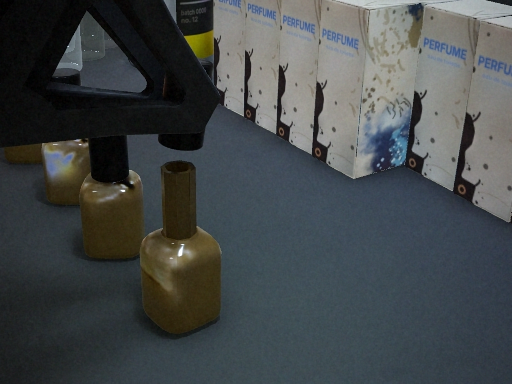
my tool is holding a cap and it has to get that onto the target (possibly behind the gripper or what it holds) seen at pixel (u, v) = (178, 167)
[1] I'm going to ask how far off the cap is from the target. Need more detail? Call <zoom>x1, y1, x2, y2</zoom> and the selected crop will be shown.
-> <zoom>130, 100, 230, 200</zoom>
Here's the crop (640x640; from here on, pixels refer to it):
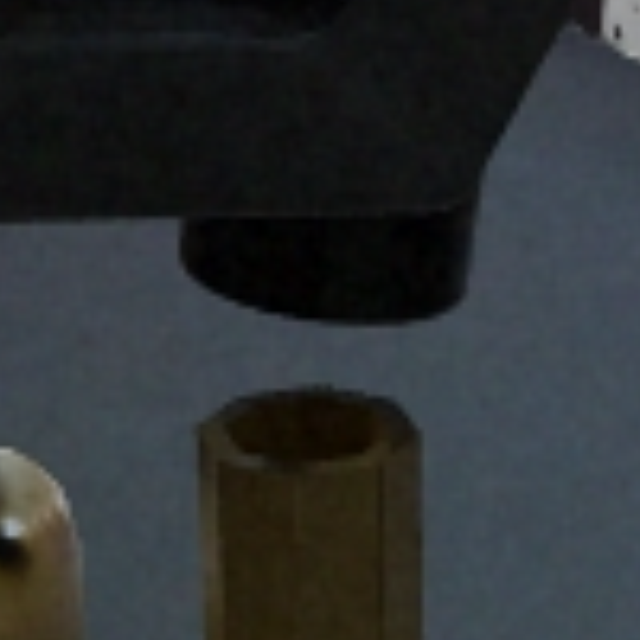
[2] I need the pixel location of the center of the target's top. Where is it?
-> [307, 429]
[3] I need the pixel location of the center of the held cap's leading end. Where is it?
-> [322, 284]
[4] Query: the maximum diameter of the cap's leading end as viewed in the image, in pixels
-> 293 px
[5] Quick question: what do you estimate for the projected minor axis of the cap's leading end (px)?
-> 87 px
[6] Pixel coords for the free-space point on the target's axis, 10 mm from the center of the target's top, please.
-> [302, 255]
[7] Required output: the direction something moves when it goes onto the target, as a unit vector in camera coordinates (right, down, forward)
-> [-0.02, 0.90, 0.44]
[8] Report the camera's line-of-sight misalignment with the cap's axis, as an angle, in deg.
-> 73°
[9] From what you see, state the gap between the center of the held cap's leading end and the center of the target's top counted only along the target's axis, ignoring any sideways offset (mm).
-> 5.7 mm
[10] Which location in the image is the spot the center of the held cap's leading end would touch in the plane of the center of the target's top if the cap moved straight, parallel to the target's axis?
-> [325, 381]
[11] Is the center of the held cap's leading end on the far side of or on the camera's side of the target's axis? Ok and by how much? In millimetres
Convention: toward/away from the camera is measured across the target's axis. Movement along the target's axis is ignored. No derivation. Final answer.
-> far side, 6.4 mm
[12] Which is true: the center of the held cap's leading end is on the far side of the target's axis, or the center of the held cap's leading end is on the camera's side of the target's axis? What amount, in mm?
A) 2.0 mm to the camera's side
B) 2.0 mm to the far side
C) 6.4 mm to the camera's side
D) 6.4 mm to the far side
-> D
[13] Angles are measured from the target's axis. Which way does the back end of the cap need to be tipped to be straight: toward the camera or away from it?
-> The back end needs to be tipped toward the camera.
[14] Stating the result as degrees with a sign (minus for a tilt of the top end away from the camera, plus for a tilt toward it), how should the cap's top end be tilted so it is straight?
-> +5°
